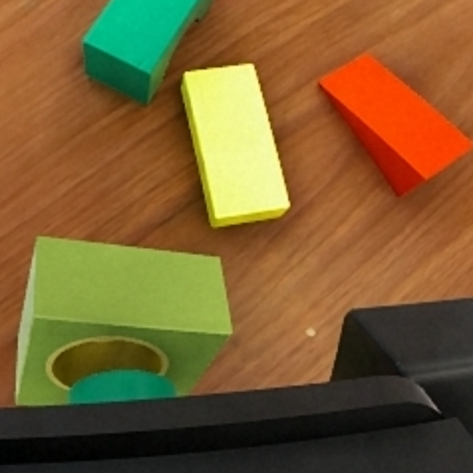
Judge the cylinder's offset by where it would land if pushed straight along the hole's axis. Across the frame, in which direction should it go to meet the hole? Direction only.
left

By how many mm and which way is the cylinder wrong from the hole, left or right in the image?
3.8 mm right
